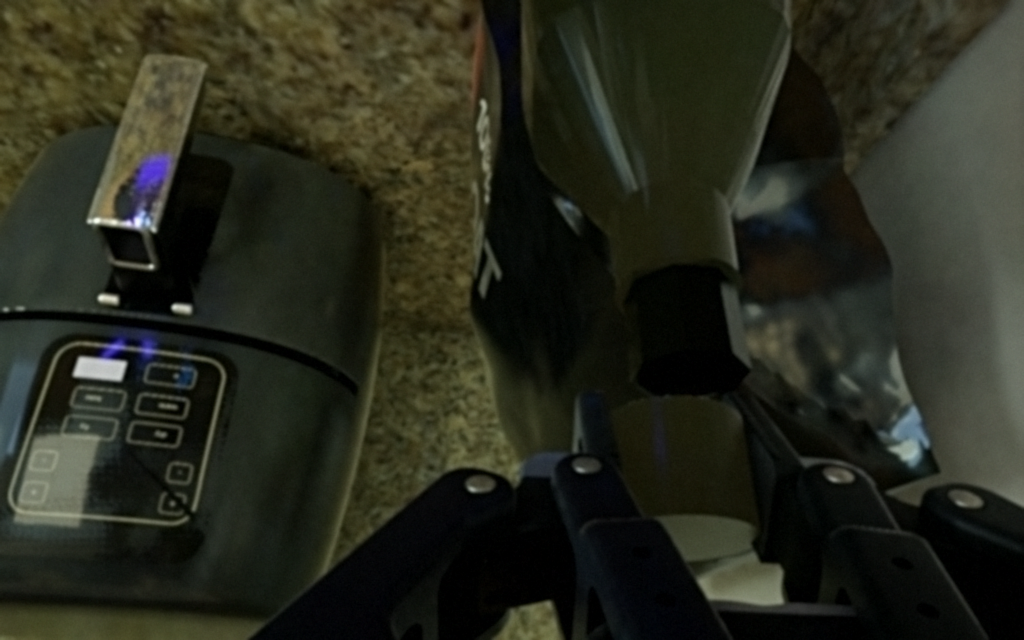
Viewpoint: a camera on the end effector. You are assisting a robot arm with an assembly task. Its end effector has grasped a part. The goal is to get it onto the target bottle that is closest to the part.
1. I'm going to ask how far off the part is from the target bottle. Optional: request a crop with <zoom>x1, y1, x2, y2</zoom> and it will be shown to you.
<zoom>520, 270, 860, 610</zoom>
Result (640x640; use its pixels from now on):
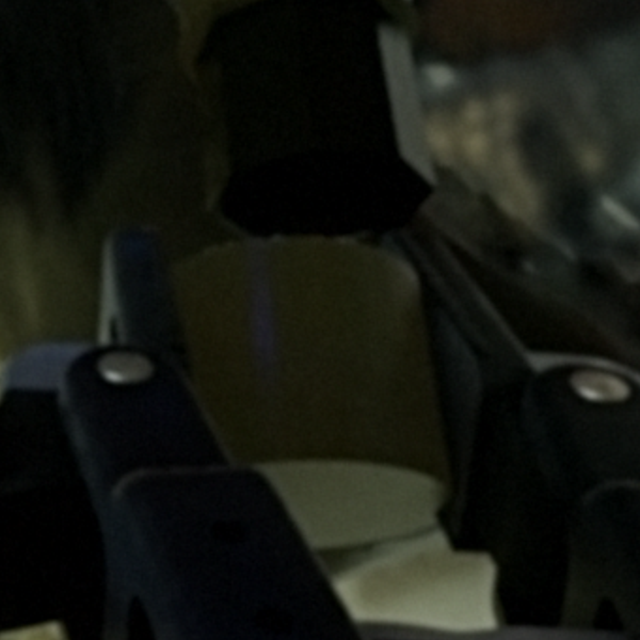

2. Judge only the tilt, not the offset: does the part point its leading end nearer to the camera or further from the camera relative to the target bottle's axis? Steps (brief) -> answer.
If it were straight, the part would be seen about 68° from end-on
It's seen about 65° from end-on
Its tail end leans 68 - 65 = 3° nearer to the camera, so its leading end points further from the camera
Answer: Further

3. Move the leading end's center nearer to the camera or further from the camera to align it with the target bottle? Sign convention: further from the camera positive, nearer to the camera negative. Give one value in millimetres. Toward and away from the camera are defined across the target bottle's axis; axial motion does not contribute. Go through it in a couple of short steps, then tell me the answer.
Leading end at (280, 295), target bottle at (320, 201)
Gap along the axis ≈ 9.3 mm
Pushed straight on, it lands at (271, 225)
Its miss has a component of 18.3 px further from the camera
Scale that way ≈ 3.54 px/mm
Offset = 18.3 / 3.54 = 5.2 mm
Answer: -5.2

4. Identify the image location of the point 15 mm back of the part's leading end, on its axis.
(292, 415)

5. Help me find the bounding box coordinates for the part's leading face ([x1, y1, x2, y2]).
[146, 233, 418, 347]

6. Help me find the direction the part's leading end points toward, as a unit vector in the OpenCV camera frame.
[0.04, -0.83, 0.56]
